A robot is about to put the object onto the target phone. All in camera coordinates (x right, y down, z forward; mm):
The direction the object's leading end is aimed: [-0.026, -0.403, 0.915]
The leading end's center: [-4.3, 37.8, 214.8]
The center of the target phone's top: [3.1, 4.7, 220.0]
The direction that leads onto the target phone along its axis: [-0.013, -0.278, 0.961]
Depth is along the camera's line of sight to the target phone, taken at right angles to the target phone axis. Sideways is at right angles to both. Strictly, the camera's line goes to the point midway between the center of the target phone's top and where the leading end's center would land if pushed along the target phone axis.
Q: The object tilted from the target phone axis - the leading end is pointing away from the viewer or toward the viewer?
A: Toward
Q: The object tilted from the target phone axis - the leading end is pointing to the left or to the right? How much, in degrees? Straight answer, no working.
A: Left, 1°
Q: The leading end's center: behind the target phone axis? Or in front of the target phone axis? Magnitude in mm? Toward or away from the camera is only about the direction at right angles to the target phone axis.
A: Behind, 30.0 mm
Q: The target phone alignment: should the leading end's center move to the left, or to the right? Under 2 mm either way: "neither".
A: Right
